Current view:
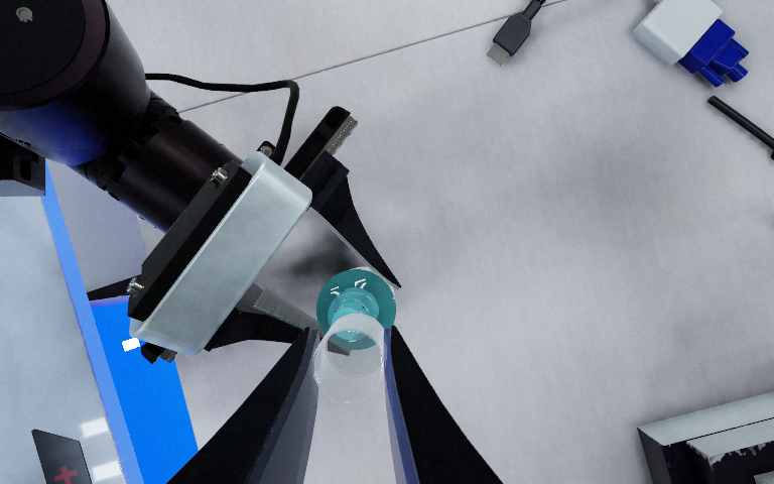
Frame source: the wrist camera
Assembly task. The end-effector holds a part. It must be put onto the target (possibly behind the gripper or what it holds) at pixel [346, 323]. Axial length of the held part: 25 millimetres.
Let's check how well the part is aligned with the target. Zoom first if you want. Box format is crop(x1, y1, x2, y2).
crop(330, 270, 450, 390)
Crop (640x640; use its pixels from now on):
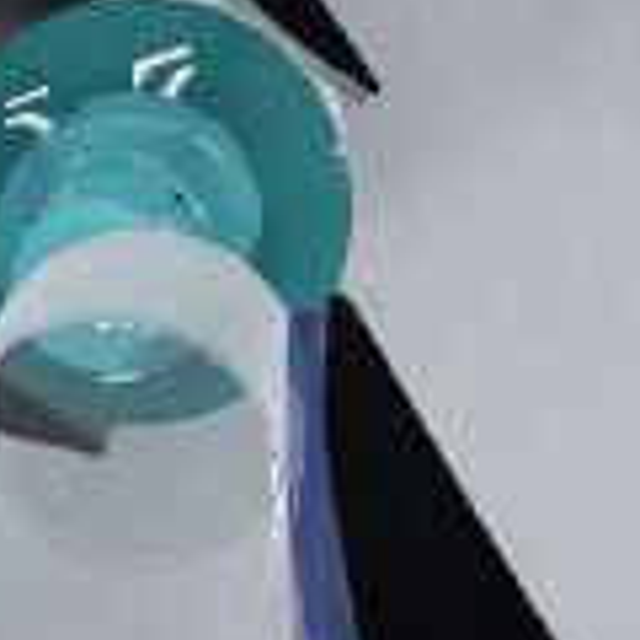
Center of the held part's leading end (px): x=143, y=399
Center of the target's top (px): x=91, y=284
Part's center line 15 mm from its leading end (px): x=120, y=460
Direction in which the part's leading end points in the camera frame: [0.01, 0.05, 1.00]
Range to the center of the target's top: 18.0 cm
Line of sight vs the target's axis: 12 degrees
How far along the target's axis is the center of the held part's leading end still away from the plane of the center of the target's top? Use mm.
Unclear from nearly end-on: about 41 to 60 mm. A look from the side would help.
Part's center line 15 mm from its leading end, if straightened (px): x=117, y=464
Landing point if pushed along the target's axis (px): x=199, y=261
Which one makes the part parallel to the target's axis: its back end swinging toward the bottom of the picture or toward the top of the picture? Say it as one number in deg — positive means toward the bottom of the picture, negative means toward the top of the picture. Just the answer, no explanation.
1
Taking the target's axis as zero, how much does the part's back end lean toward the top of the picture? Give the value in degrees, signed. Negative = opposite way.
1
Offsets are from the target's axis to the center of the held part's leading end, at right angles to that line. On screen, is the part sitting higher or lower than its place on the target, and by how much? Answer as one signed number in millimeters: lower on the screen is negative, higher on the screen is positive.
+1.9 mm
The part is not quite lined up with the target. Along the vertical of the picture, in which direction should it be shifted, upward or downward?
Downward
